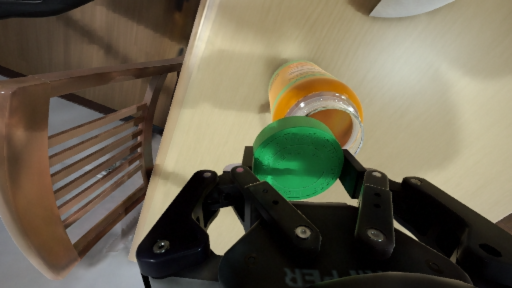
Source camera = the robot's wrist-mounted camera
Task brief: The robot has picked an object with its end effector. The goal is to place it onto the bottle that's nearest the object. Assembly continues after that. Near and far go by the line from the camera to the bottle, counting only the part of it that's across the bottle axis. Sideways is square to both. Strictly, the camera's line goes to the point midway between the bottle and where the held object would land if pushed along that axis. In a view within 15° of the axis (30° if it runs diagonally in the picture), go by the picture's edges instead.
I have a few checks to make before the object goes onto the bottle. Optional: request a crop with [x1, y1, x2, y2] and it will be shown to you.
[140, 20, 400, 280]
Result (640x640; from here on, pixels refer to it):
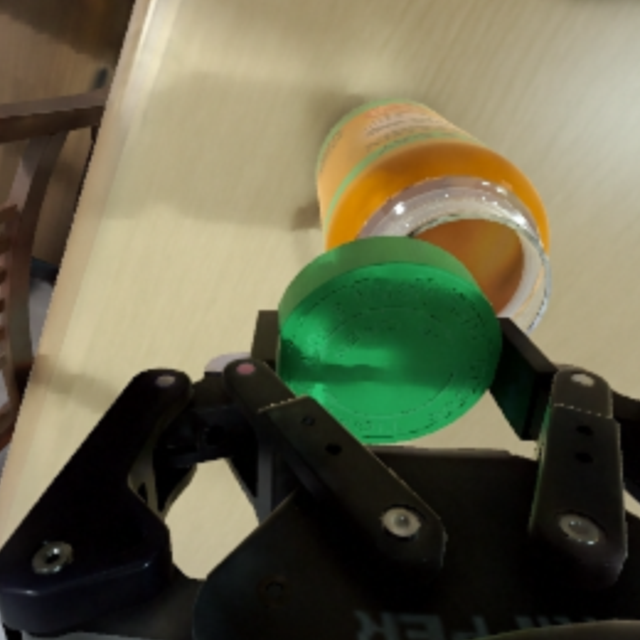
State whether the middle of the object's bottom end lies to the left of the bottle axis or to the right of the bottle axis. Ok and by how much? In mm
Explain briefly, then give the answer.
Leading end at [377, 332], bottle at [458, 299]
Gap along the axis ≈ 7.6 mm
Pushed straight on, it lands at [374, 320]
Its miss has a component of 85.7 px to the left
Scale that way ≈ 2.96 px/mm
Offset = 85.7 / 2.96 = 29.0 mm
Final answer: Left, 29.0 mm
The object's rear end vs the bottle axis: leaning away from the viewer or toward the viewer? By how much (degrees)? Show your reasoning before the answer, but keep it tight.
If it were straight, the object would be seen about 33° from end-on
It's seen about 36° from end-on
Its rear end leans 36 - 33 = 3° away from the viewer, so its leading end points toward the viewer
Final answer: Away, 3°
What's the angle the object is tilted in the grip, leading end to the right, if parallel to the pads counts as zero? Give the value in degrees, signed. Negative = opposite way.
-1
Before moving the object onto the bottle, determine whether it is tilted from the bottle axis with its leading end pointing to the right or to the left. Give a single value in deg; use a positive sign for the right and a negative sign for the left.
0
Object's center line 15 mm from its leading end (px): [384, 359]
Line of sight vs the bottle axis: 33°
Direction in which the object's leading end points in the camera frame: [0.00, -0.52, 0.86]
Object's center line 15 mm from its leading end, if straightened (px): [383, 357]
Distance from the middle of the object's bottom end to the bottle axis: 29.3 mm
